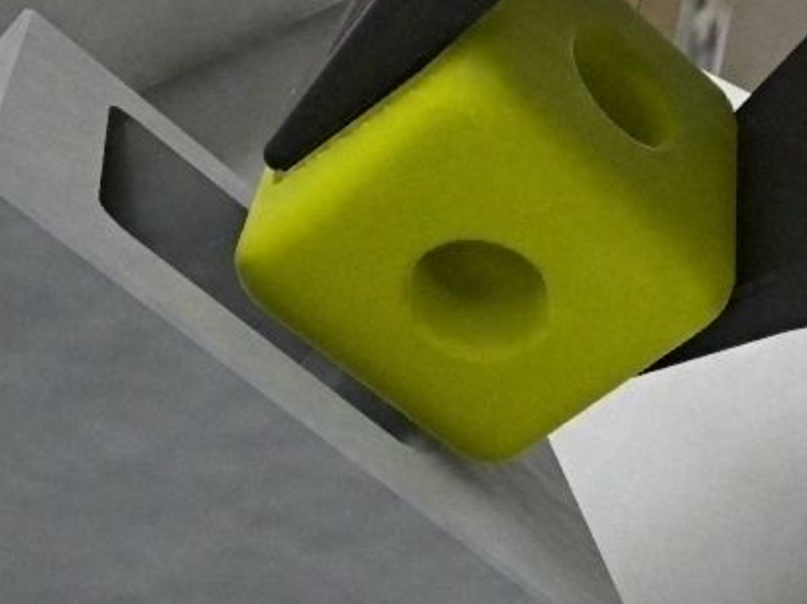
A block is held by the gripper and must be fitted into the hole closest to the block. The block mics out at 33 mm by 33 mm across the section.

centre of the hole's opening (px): x=256, y=268
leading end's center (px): x=383, y=281
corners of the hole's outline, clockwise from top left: x=110, y=98, x=376, y=313, x=419, y=457, x=97, y=209
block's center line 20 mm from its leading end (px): x=523, y=167
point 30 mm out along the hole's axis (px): x=473, y=31
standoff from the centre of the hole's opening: 6.0 mm
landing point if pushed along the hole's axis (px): x=342, y=325
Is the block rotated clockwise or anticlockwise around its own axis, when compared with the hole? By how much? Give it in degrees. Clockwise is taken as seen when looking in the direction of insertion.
1° anticlockwise
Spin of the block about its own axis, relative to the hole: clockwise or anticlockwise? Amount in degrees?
1° anticlockwise
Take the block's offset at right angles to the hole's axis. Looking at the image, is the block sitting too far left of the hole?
No
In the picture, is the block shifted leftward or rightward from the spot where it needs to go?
It's shifted rightward.
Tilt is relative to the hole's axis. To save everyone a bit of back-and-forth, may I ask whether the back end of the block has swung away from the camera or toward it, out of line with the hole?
Toward
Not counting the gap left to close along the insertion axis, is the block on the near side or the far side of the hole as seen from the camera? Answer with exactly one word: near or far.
far
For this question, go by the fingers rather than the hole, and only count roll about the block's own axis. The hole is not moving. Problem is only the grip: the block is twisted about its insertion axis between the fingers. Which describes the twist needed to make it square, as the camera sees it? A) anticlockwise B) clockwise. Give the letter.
B
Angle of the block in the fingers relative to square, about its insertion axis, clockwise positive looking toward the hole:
-2°
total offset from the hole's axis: 11.6 mm
